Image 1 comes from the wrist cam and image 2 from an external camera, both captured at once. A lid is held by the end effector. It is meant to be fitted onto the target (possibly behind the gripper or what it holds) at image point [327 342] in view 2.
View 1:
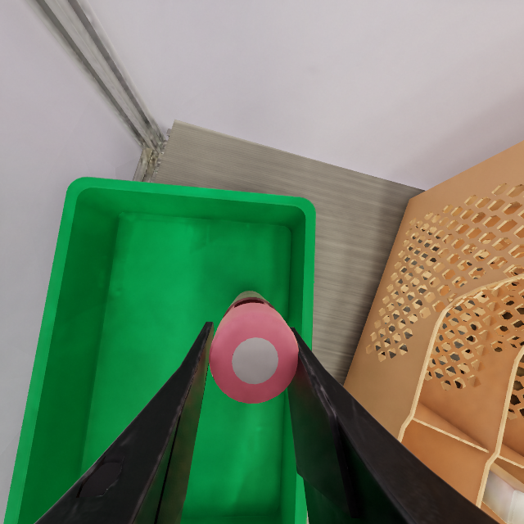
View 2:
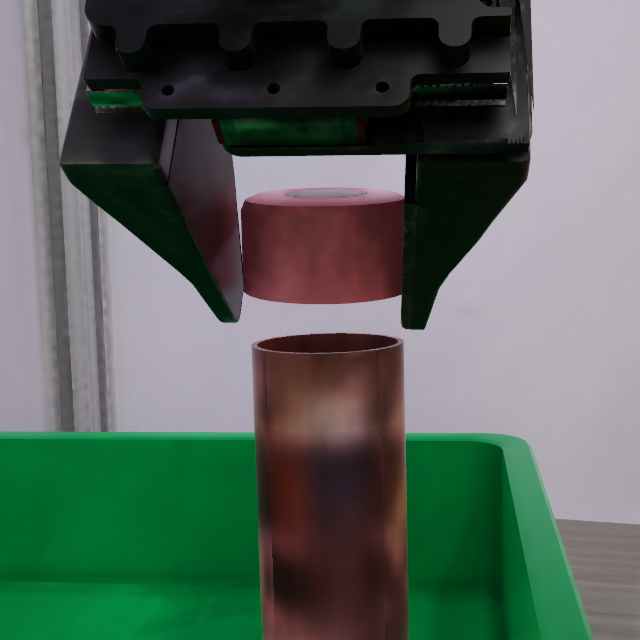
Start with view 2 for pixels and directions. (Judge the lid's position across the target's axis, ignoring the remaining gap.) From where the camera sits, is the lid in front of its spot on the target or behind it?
in front
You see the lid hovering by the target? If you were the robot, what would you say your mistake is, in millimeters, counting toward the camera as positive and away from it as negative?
+3 mm
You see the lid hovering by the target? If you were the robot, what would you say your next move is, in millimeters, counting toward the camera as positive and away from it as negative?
-3 mm
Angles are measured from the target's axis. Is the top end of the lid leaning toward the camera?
Yes
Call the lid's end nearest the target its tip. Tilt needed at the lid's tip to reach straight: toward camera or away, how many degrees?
Toward, 6°
